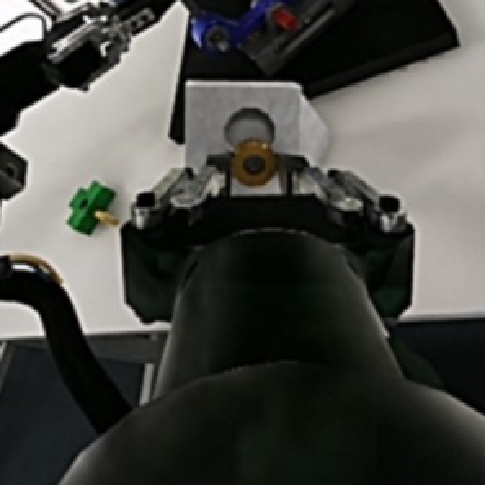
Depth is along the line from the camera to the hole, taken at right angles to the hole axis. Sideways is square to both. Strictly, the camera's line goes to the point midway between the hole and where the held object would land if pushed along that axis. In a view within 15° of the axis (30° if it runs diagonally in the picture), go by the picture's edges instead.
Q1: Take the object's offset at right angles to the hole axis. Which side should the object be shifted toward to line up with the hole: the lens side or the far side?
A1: the lens side

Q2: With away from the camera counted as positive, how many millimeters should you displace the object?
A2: -15.2 mm
